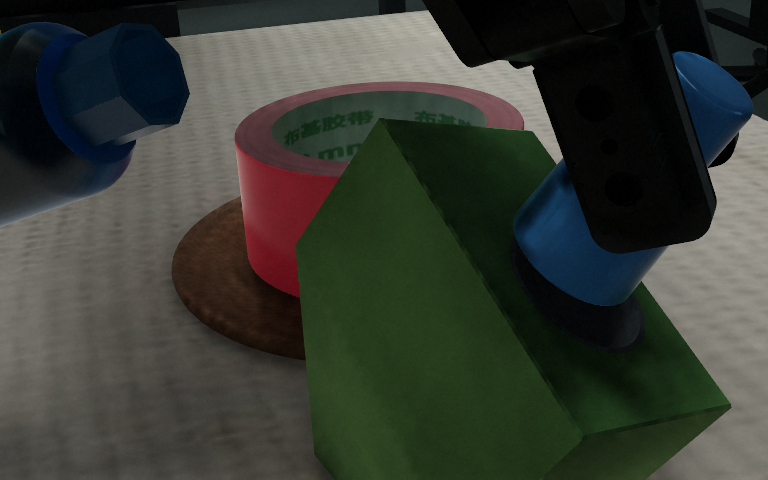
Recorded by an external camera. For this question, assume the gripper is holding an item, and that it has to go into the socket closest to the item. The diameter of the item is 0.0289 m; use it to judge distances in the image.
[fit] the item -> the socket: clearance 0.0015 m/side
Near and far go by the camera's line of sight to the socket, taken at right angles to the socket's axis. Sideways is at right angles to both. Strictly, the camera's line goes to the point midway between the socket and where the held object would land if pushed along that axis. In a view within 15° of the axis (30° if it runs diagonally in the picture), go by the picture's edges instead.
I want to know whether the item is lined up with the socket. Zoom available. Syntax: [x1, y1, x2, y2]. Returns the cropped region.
[308, 0, 768, 460]
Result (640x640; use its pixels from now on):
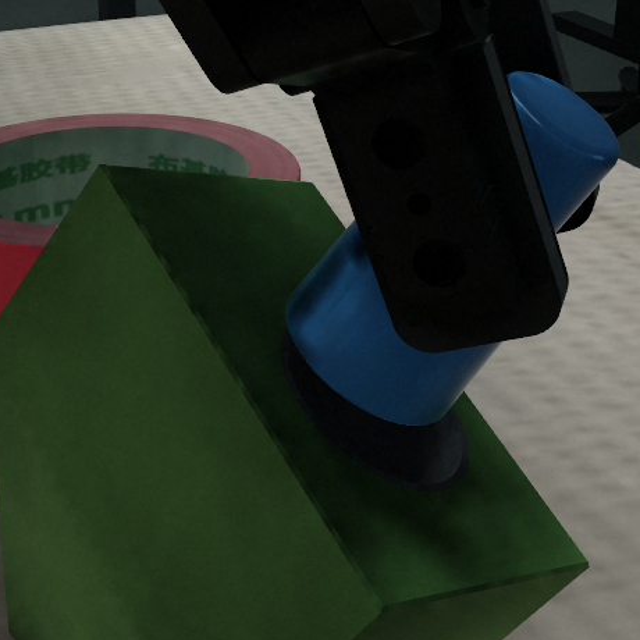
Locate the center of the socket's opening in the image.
(376, 399)
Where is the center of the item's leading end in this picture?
(367, 353)
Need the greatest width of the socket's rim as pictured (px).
213 px
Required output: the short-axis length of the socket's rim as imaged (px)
106 px
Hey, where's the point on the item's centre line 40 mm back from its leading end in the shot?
(532, 152)
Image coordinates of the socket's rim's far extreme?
(409, 361)
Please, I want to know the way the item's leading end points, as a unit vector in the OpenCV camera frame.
[-0.45, 0.68, 0.58]
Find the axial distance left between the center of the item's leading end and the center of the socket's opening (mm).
5.6 mm
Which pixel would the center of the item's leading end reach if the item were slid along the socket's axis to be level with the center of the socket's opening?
(345, 377)
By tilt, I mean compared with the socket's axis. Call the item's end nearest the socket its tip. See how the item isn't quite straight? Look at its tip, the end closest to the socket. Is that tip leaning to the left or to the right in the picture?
Right
